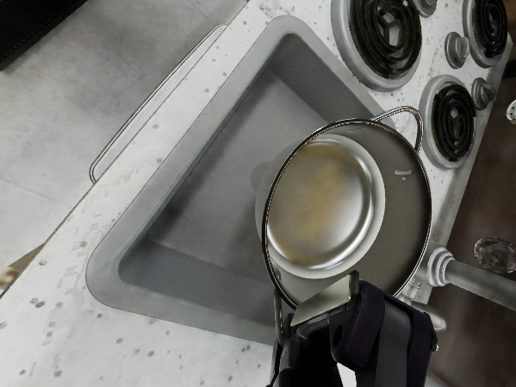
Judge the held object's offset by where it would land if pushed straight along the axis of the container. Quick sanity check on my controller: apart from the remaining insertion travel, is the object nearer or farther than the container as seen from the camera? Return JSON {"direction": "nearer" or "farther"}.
{"direction": "farther"}
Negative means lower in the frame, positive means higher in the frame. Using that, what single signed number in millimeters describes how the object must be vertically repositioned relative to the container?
+10 mm
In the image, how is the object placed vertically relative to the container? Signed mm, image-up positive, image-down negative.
-10 mm
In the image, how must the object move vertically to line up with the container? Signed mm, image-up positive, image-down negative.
+10 mm
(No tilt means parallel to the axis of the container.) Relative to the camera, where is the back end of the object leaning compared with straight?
Toward the camera
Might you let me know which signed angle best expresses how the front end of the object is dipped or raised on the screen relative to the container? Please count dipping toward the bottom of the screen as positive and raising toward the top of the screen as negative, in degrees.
-3°
